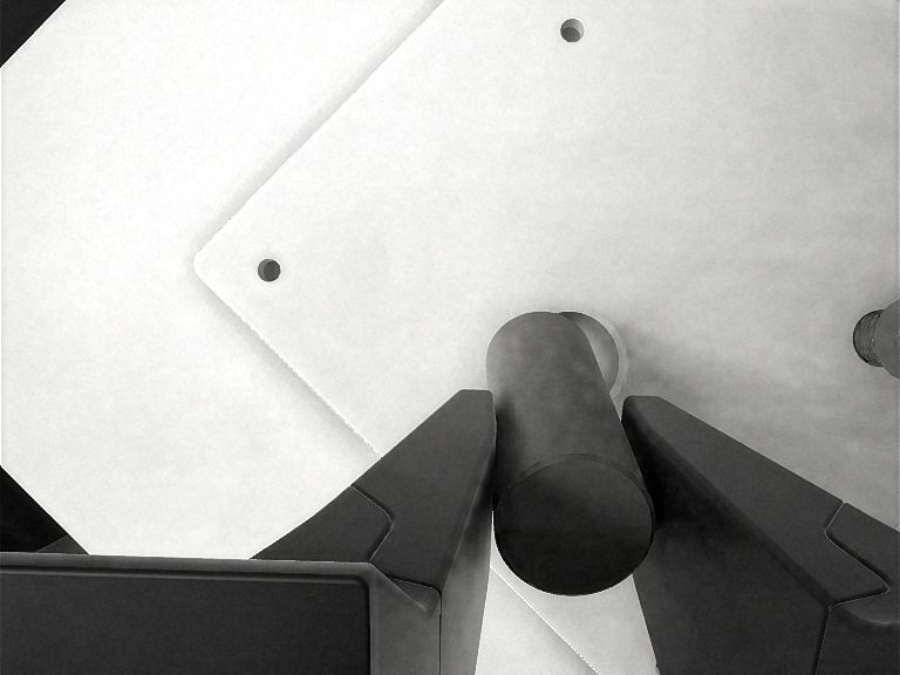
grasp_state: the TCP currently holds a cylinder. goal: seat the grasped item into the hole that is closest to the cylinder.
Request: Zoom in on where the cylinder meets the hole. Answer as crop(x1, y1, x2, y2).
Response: crop(250, 195, 730, 675)
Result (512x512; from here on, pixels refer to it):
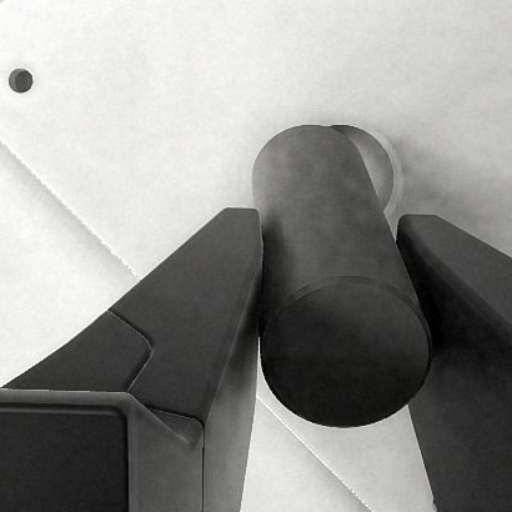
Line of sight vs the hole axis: 7°

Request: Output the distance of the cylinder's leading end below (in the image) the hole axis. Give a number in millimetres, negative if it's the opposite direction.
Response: -0.8
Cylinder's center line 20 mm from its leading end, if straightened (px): (321, 185)
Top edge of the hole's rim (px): (344, 123)
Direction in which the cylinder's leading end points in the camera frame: [0.02, -0.31, 0.95]

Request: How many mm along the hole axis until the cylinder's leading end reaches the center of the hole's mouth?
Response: Hard to tell when looking along the axis: about 0 to 11 mm. A side view would settle it.
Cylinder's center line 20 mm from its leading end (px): (320, 233)
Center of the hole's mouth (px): (344, 181)
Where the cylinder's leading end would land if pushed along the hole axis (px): (303, 175)
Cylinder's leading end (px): (308, 178)

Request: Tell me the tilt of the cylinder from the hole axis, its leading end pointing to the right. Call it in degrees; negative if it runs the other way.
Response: 0

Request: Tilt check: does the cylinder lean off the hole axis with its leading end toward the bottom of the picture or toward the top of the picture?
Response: Up

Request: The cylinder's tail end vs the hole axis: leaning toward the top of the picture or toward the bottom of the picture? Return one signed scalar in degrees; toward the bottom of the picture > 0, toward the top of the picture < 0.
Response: 17
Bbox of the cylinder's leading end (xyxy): [251, 123, 365, 230]
